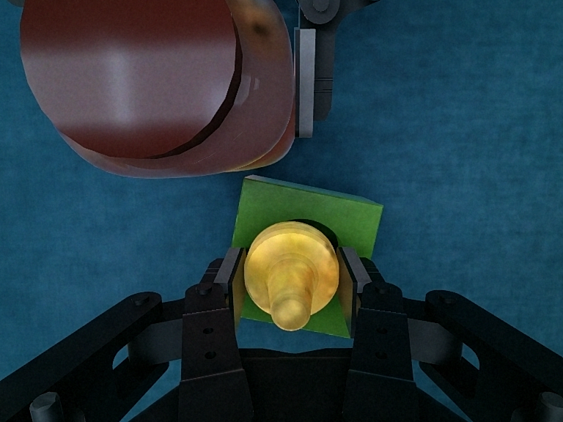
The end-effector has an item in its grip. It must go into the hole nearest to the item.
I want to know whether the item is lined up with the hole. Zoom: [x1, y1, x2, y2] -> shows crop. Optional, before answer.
[190, 180, 390, 380]
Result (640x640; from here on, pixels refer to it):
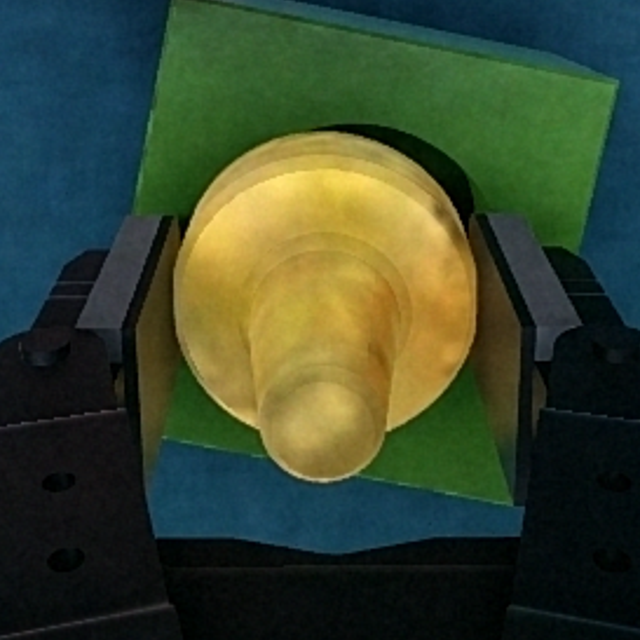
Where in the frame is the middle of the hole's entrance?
(354, 270)
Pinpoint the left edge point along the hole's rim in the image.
(206, 287)
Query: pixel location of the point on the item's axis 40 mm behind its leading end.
(324, 393)
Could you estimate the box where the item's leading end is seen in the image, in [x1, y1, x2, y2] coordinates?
[183, 129, 468, 401]
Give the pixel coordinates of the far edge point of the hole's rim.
(370, 412)
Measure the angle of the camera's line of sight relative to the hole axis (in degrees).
17 deg
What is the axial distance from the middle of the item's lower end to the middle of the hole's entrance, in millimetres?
1.5 mm
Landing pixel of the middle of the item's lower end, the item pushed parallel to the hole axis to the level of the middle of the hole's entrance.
(324, 266)
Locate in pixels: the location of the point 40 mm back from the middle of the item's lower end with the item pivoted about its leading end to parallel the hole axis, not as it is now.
(331, 372)
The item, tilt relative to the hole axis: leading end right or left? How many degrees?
right, 1 deg
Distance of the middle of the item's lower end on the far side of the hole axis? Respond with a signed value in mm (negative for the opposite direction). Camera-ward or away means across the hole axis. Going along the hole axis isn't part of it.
-1.2
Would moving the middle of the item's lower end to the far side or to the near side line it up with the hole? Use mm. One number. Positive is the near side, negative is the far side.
-1.2
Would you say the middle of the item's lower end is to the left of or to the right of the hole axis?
left
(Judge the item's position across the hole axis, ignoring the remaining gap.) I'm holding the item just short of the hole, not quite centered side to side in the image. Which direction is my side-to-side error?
Leftward.
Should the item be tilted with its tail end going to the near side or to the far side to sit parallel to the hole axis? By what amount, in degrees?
near side, 3 deg
